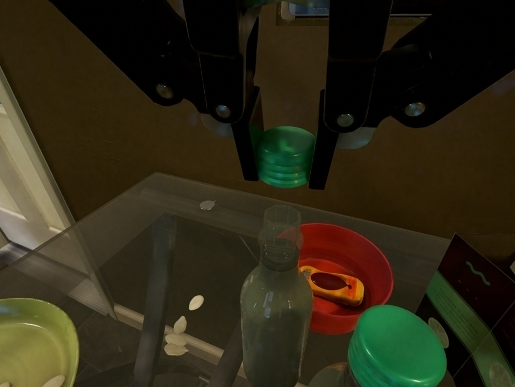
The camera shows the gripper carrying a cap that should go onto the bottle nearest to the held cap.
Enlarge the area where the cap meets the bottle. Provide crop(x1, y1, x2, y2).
crop(220, 90, 380, 250)
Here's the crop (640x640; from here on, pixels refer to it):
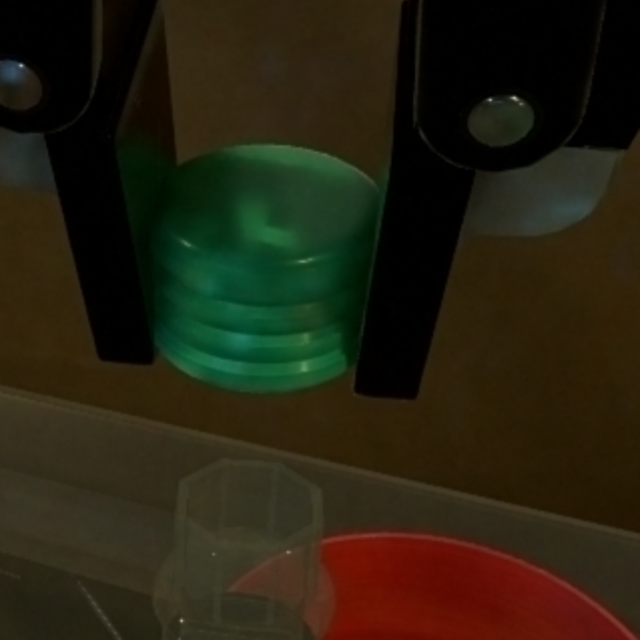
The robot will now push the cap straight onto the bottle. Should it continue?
Not yet. Swing the cap's tail end 8° away from the viewer, pivoting on its lower end. Move the cap 0.002 m away from the viewer. Then slide it straight on.
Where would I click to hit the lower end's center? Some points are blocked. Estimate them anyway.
[260, 325]
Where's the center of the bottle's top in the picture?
[249, 502]
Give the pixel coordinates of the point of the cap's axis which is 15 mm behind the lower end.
[266, 211]
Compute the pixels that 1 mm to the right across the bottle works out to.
7.6
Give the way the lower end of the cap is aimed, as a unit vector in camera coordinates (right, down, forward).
[0.02, 0.75, 0.66]
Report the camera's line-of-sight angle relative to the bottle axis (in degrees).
53°
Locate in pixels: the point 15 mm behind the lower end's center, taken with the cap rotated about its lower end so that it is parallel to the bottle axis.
[268, 202]
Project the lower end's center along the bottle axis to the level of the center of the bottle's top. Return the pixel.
[247, 513]
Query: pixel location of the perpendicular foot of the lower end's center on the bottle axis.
[262, 316]
